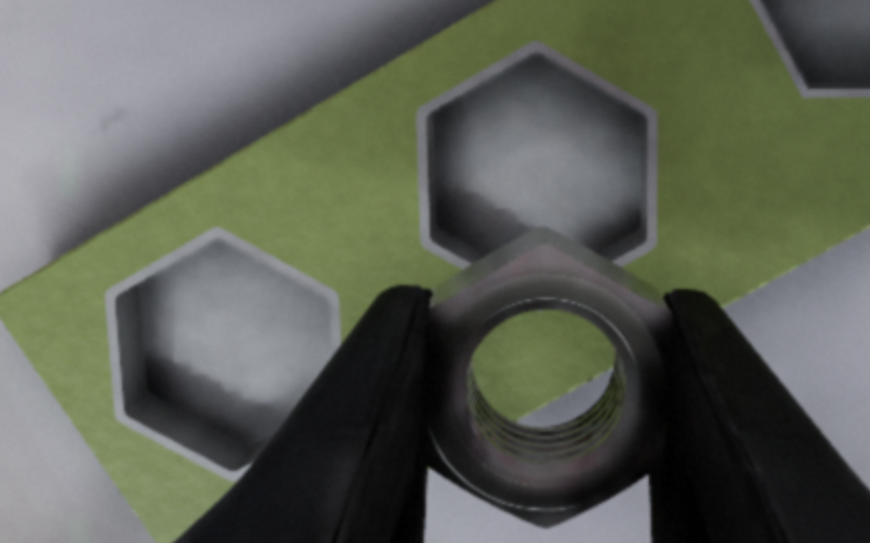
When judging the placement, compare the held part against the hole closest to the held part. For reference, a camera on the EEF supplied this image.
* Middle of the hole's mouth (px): [537, 179]
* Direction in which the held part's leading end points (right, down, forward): [-0.01, -0.07, 1.00]
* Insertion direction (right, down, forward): [0.00, -0.15, 0.99]
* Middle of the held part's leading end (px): [543, 352]
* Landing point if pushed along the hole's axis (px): [542, 282]
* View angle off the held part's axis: 17°
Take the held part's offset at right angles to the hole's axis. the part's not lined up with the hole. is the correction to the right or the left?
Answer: to the left
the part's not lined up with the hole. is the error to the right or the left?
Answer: to the right
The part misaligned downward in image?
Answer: Yes
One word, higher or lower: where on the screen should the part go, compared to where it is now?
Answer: higher
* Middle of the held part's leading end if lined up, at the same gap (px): [536, 225]
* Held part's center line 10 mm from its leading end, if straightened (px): [543, 393]
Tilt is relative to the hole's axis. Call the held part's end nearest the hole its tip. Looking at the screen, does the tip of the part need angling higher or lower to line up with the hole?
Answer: Higher
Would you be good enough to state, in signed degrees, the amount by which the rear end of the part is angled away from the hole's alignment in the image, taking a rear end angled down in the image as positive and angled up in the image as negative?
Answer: -5°
